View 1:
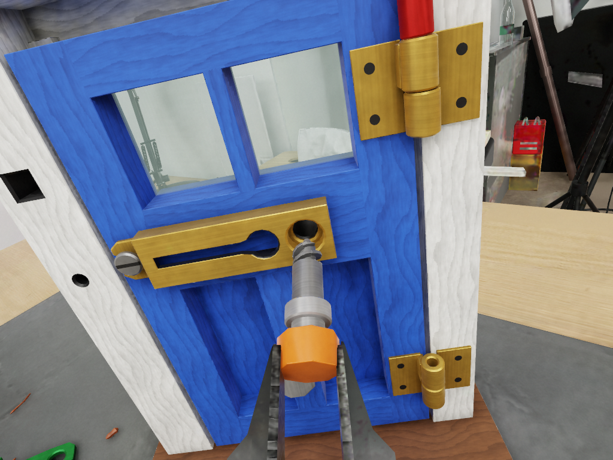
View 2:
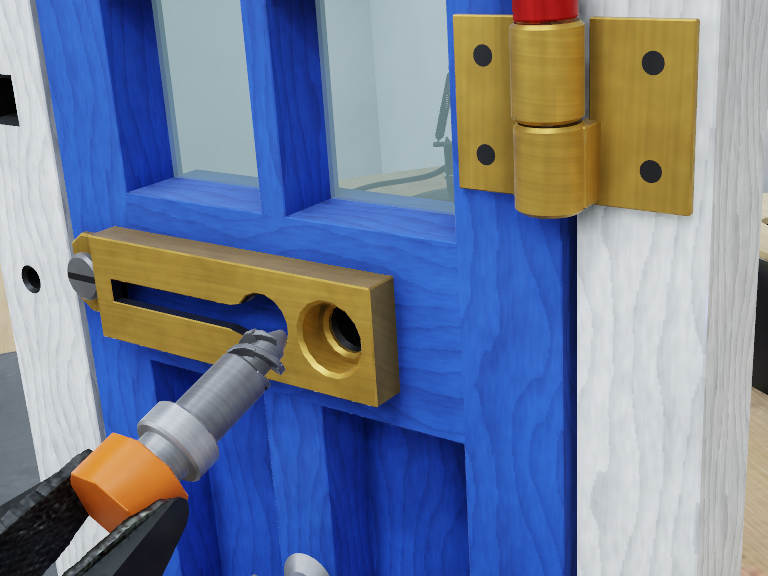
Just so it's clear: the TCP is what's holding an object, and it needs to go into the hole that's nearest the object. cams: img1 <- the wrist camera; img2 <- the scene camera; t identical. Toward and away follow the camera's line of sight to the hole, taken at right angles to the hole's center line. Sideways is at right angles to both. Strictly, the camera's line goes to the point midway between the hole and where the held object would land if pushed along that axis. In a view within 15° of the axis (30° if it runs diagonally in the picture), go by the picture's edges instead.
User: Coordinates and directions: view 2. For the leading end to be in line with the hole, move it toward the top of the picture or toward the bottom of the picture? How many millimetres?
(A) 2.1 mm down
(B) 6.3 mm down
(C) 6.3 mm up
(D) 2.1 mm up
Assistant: B
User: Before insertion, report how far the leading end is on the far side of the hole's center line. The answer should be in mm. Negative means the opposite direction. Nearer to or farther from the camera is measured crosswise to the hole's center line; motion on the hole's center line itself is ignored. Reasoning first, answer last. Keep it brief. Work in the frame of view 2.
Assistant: View 2: leading end at (283, 332), hole at (329, 339)
View 1: leading end at (306, 239), hole at (305, 236)
Let g be the gap along the axis, d the offset away from view 2's camera, and s the offset downward in view 2
s ≈ -6.3 mm
In view 2 it looks 8.1 mm out along the axis: 0.71 g + 0.71 d + 0.01 s = 8.1
In view 1 it looks 0.6 mm across the axis (right is positive): -0.74 d + 0.67 s = 0.6
Solving: g = 18.0 mm, d = -6.5 mm
Answer: -6.5
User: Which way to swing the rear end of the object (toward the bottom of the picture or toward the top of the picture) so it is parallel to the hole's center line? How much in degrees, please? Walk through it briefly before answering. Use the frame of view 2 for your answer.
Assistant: Leading end at (283, 332)
50 mm back along its center line: (125, 494)
If it were straight, that would be at (111, 423)
The difference has a component of 71.0 px toward the bottom of the picture
At about 5.19 px/mm, that's 71.0 / 5.19 = 13.7 mm
Its rear end leans asin(13.7 / 50) = 16° that way, so its leading end points toward the top of the picture
Answer: up, 16°
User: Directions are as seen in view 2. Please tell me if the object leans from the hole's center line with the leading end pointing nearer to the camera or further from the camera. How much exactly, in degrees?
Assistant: nearer, 15°
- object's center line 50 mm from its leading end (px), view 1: (308, 357)
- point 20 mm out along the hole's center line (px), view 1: (305, 259)
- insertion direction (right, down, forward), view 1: [-0.01, -0.48, 0.88]
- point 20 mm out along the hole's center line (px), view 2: (274, 370)
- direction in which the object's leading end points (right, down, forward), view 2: [0.58, -0.62, 0.53]
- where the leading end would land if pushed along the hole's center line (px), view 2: (334, 306)
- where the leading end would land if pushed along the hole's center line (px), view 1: (306, 220)
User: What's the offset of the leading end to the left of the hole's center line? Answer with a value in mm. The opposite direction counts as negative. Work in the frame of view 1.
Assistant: -0.7
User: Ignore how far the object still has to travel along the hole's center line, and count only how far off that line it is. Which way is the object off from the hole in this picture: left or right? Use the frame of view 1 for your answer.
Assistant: right
